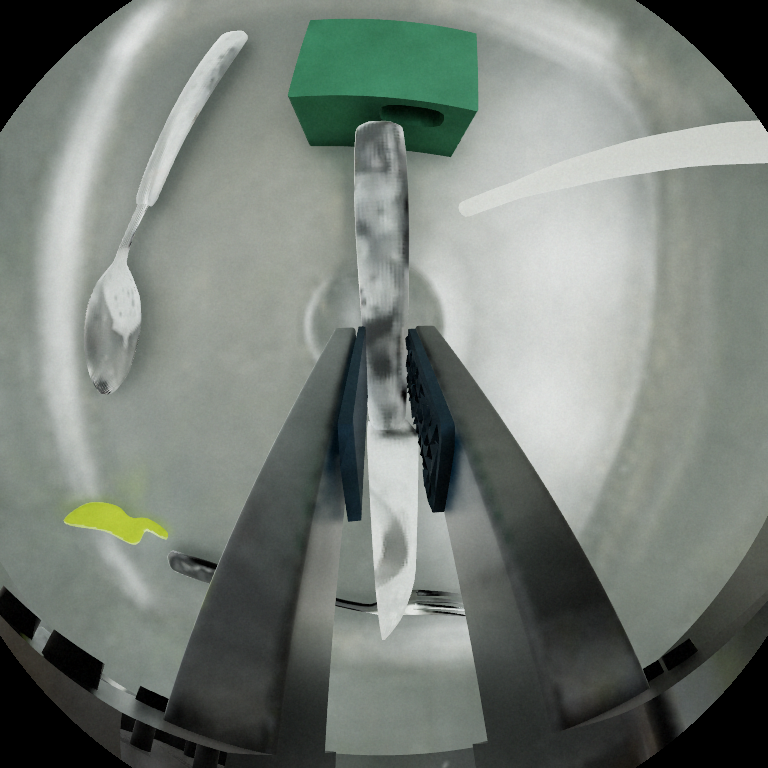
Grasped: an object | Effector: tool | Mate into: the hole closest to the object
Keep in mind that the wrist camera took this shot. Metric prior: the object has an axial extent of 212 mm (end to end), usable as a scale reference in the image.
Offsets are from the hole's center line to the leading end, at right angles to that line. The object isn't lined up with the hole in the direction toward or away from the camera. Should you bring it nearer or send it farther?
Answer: Nearer
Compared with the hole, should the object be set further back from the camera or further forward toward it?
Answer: Further forward
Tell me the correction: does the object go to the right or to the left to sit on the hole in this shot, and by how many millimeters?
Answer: To the right, 10.2 millimeters
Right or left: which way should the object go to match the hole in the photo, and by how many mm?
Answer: Right, 10.2 mm
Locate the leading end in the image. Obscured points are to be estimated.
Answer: (379, 124)
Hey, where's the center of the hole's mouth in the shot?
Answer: (411, 116)
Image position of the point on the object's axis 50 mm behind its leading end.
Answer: (383, 262)
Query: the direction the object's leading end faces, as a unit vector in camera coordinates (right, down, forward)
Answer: [-0.02, -0.98, -0.19]
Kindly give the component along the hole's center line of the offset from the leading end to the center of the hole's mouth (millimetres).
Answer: 3.1 mm
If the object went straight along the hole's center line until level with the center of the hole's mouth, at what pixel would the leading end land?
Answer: (380, 117)
